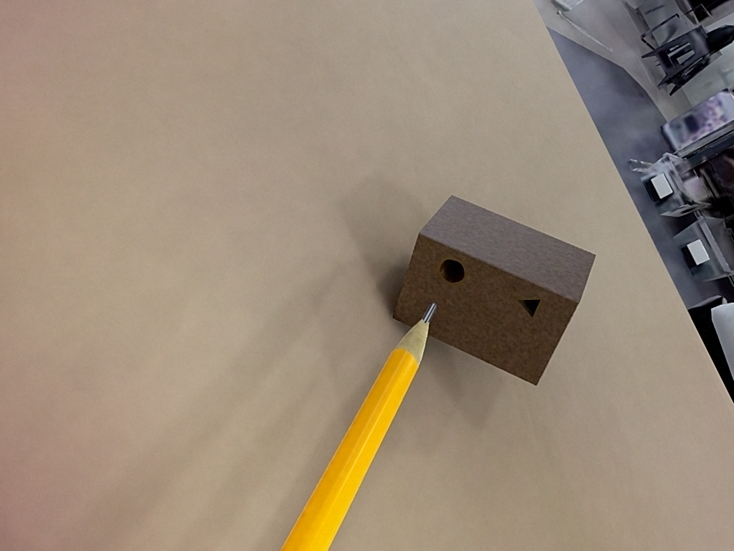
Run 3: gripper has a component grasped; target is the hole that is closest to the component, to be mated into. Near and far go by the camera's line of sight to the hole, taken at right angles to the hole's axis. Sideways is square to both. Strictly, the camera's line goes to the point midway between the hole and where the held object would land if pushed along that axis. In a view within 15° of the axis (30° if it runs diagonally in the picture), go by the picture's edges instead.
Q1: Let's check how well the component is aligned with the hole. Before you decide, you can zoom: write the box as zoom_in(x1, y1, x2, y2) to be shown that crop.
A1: zoom_in(370, 240, 490, 360)
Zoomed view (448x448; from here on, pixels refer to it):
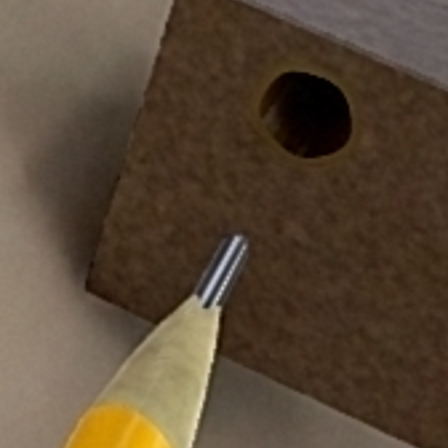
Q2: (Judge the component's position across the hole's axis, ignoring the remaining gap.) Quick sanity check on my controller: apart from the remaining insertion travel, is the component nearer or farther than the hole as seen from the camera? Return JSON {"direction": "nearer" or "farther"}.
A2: {"direction": "farther"}
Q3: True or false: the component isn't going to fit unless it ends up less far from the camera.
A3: True
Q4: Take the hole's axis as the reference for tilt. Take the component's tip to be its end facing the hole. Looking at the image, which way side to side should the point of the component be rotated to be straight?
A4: Right
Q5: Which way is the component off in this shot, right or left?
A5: It's off to the right.
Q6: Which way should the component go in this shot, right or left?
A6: It should go left.
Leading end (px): [239, 239]
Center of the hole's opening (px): [305, 115]
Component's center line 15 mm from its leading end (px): [177, 358]
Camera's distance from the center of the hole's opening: 19.2 cm
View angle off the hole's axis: 33°
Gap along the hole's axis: 0.0162 m
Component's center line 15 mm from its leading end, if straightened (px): [163, 350]
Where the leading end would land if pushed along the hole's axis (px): [311, 134]
